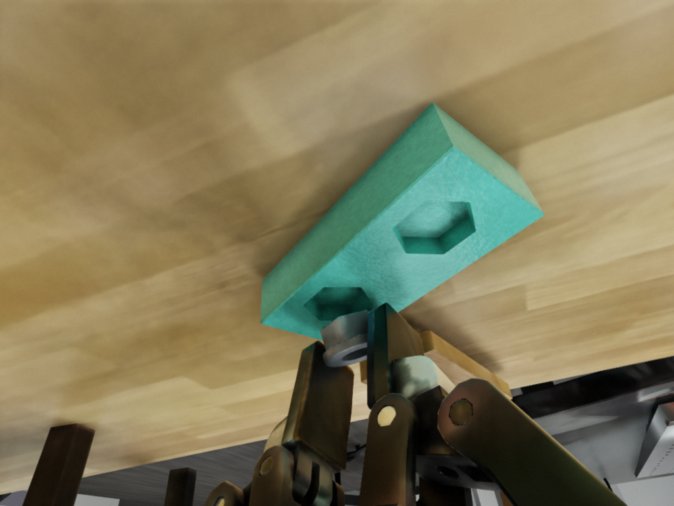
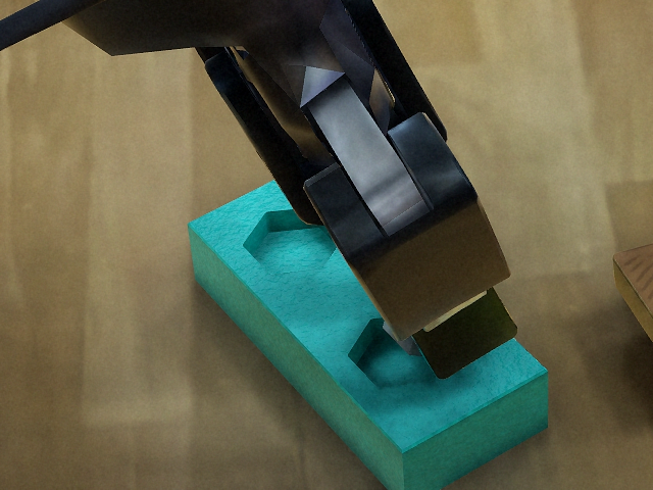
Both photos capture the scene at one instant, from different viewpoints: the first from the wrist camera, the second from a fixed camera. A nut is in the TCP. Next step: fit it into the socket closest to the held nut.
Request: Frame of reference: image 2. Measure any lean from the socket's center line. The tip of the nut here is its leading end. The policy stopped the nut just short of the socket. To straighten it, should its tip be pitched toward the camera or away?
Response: Its tip should be pitched away from the camera.

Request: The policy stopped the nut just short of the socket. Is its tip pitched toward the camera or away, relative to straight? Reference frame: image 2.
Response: Its tip is pitched toward the camera.

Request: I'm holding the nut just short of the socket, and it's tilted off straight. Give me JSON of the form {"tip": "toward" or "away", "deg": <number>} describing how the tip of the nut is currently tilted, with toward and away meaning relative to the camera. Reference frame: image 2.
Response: {"tip": "toward", "deg": 9}

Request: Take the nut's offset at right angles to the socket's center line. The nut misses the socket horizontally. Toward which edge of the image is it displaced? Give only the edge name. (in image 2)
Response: right

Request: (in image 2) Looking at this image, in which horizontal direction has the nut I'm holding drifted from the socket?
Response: To the right.

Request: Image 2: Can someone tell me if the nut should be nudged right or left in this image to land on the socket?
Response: It should be nudged left.

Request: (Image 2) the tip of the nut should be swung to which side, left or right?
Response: right

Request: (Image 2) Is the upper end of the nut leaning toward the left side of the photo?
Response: No

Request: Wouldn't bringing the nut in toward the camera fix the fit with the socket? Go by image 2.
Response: Yes

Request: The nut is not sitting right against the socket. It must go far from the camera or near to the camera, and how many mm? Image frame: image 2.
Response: Near to the camera, by 0.9 mm.

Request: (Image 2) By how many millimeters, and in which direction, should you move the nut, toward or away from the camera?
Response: 0.9 mm toward the camera
